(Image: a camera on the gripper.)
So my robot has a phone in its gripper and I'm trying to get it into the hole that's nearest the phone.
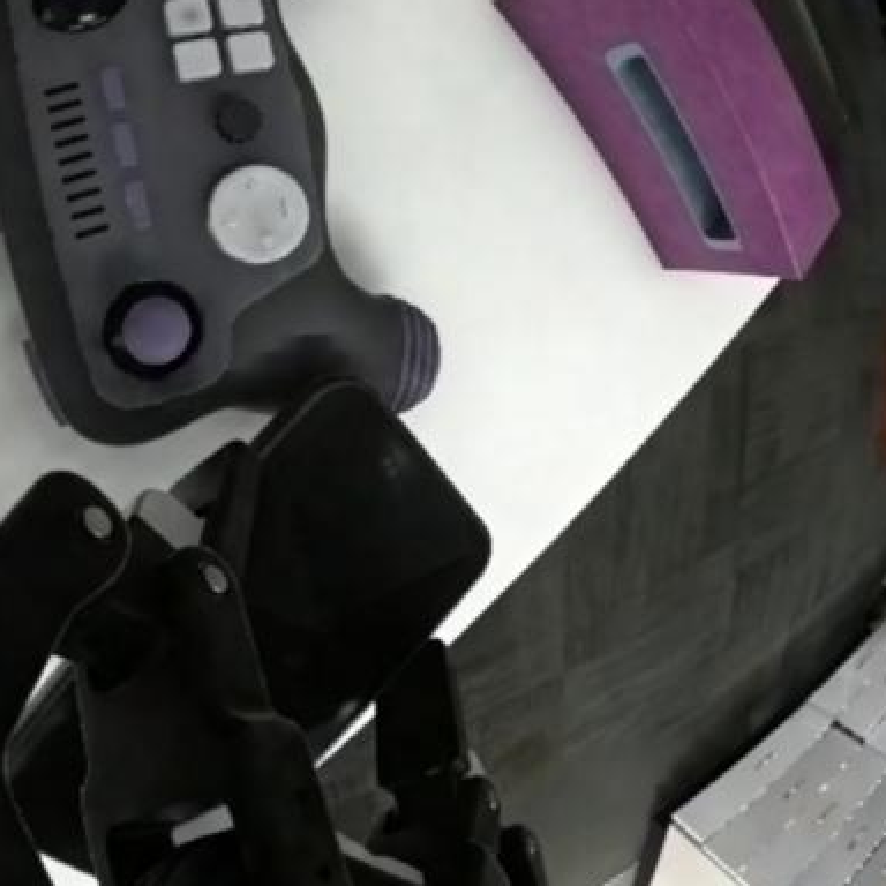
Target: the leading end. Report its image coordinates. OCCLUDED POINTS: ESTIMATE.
[427, 458]

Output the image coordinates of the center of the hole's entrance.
[679, 152]

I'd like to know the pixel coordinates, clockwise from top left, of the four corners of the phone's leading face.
[344, 370], [363, 371], [497, 537], [475, 528]

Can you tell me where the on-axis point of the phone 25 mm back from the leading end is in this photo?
[358, 536]

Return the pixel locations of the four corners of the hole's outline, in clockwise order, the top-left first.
[610, 64], [642, 54], [737, 240], [705, 239]

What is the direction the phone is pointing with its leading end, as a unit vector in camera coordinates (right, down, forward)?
[0.66, -0.75, 0.09]

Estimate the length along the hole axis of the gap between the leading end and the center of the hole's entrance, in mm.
139

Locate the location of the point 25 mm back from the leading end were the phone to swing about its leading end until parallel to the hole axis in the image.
[356, 536]

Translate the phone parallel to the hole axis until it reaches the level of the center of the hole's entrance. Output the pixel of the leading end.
[702, 153]

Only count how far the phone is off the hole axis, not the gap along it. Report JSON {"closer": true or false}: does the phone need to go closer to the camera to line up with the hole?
{"closer": false}

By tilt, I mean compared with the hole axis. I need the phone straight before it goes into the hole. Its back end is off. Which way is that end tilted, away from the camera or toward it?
Toward the camera.

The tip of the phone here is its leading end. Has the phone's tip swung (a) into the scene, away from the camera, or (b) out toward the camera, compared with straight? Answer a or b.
a

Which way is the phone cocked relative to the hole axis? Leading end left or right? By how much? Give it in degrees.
1° left
